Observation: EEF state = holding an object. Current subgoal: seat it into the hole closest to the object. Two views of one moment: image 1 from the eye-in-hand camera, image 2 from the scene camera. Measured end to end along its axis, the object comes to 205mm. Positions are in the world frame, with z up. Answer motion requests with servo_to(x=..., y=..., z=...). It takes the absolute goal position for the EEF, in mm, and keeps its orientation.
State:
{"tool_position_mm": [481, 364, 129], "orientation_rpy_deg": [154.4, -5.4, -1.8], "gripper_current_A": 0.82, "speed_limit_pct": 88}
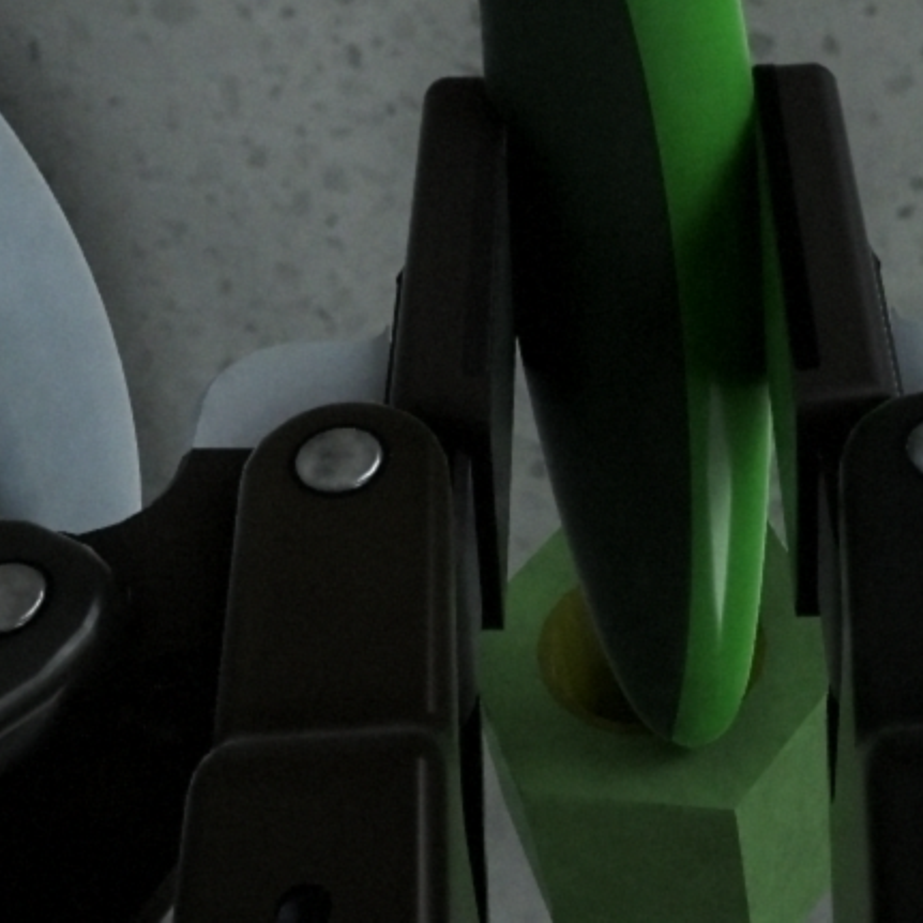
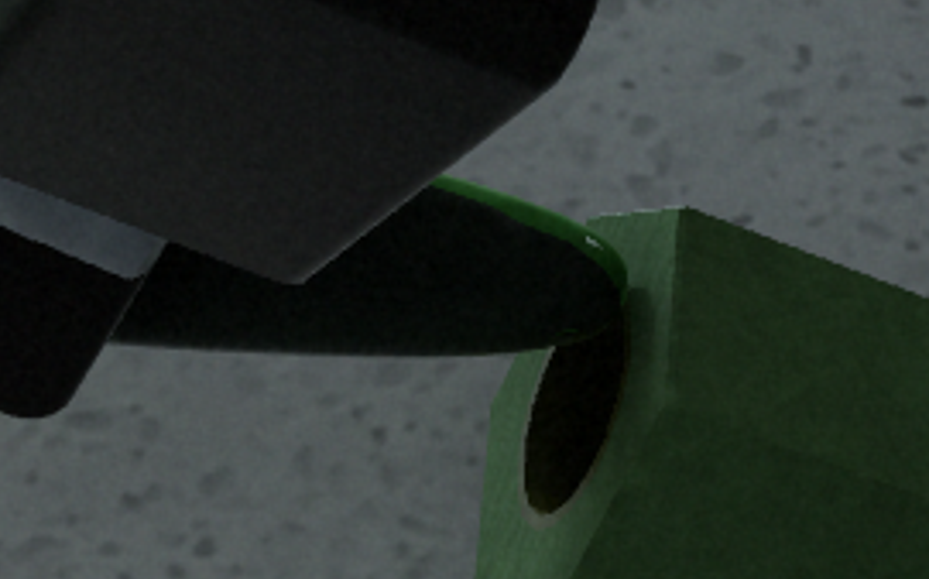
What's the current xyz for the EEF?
[481, 364, 129]
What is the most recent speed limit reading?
88%
